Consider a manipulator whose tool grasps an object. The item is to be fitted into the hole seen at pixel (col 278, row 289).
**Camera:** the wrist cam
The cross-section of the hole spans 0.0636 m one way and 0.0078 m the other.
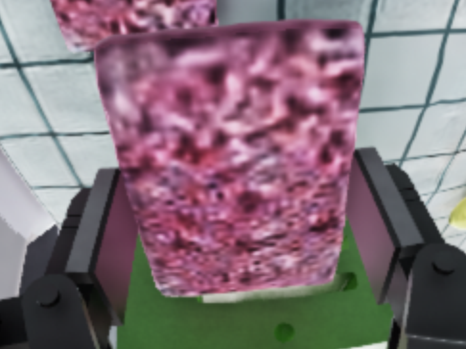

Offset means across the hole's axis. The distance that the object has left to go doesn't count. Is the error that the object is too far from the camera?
No
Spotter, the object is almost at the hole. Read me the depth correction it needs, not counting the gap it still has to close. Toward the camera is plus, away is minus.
-7.8 mm
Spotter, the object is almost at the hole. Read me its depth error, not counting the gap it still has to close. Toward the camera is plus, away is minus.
+7.8 mm
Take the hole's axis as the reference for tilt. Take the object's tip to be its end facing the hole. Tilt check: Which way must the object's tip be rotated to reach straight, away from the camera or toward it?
The tip must be rotated 14° away from the camera.
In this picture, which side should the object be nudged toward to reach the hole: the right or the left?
It should be nudged toward the right.
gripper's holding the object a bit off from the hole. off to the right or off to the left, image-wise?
to the left
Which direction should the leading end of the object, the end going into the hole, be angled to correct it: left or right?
left
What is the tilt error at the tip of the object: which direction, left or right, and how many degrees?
Right, 7°
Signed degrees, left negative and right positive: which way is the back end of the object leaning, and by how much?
-7°
